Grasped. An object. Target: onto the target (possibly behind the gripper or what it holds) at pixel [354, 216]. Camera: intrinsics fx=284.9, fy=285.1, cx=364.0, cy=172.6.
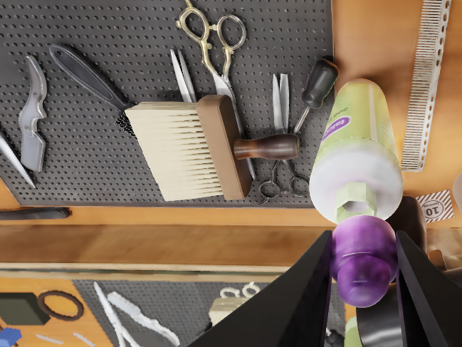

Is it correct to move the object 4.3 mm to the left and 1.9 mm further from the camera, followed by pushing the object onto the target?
No. Tilt the object's rear end 3° nearer to the camera, pivoting on its leading end. Then make that move, and guide it straight on.

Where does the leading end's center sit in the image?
(363, 237)

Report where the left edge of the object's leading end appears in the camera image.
(332, 236)

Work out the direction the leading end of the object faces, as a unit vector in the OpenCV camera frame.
[-0.01, -0.55, 0.83]

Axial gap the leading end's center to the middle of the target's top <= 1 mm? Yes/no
No

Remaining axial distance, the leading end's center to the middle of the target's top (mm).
16.7 mm

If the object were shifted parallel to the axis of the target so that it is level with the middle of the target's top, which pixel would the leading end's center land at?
(363, 213)

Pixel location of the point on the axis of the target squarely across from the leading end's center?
(353, 240)

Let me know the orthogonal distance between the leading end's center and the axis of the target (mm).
4.7 mm
